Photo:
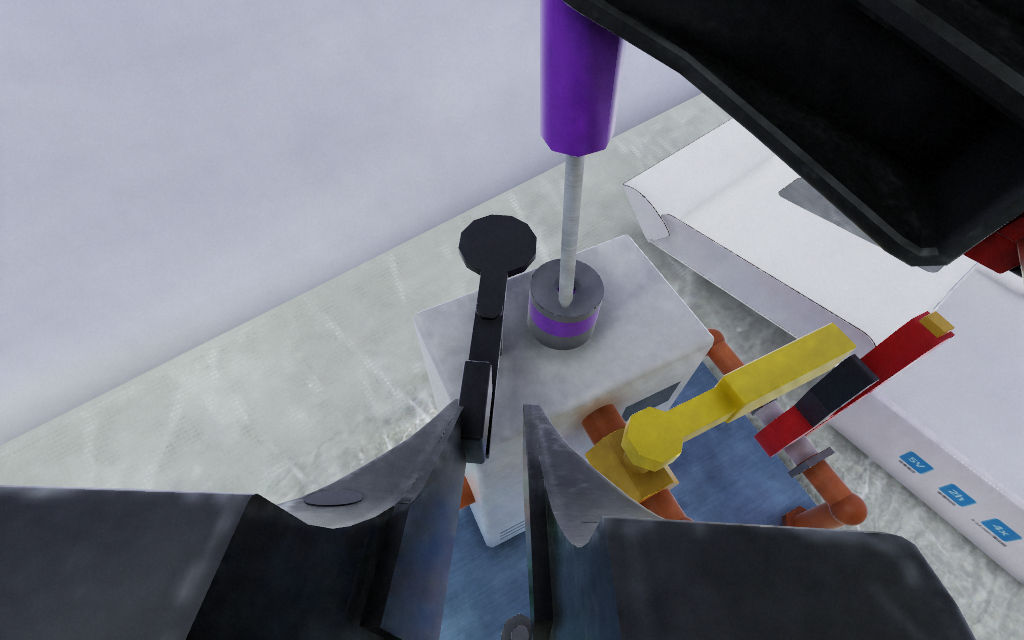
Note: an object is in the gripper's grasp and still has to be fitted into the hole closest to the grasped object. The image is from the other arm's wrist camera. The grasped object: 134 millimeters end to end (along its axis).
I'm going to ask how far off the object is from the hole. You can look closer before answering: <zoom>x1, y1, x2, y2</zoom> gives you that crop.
<zoom>510, 250, 620, 360</zoom>
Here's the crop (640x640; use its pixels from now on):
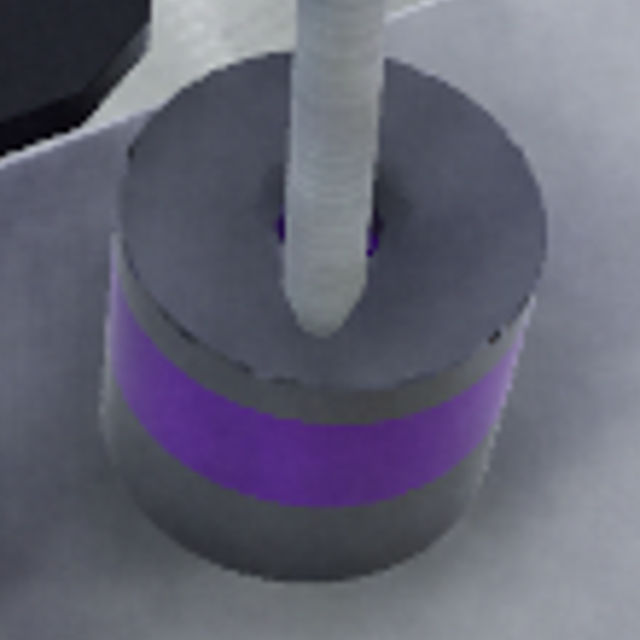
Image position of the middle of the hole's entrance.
[332, 210]
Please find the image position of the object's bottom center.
[320, 321]
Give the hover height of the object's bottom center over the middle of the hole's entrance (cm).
0.09 cm
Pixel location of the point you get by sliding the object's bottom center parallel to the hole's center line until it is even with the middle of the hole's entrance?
[319, 329]
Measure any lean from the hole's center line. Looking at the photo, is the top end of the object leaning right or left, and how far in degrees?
Left, 4°
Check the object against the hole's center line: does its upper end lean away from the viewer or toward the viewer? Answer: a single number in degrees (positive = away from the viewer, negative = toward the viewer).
1
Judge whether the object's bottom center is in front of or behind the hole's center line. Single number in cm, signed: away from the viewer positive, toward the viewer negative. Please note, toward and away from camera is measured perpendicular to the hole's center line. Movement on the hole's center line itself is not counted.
-0.95
